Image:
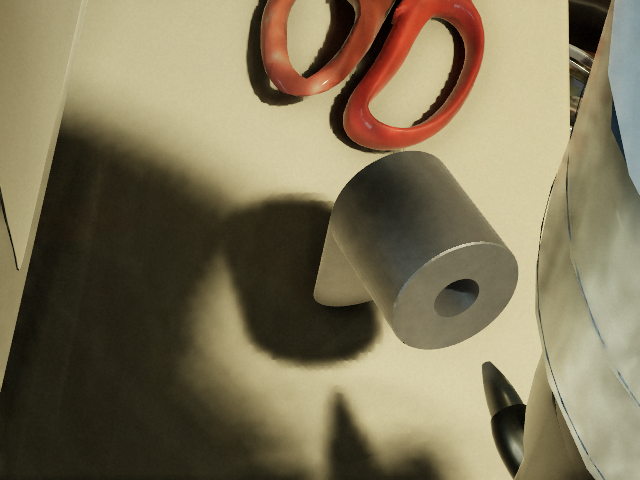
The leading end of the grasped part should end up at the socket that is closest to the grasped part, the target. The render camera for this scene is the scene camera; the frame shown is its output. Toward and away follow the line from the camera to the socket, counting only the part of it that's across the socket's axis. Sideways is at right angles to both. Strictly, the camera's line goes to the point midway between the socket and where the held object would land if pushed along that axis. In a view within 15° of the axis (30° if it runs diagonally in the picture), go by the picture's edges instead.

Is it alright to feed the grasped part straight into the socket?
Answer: No. Tilt the grasped part's rear end 9° right and 6° toward the camera, pivoting on its leading end. Shift the grasped part 3 mm right and 5 mm toward the camera. Then slide it straight in.
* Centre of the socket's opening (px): (456, 298)
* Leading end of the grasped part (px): (486, 363)
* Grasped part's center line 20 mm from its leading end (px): (514, 426)
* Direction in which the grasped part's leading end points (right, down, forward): [-0.30, -0.76, 0.57]
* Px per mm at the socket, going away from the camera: 2.2
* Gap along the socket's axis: 19 mm
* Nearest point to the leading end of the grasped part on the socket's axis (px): (490, 346)
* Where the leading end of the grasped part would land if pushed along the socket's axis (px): (452, 315)
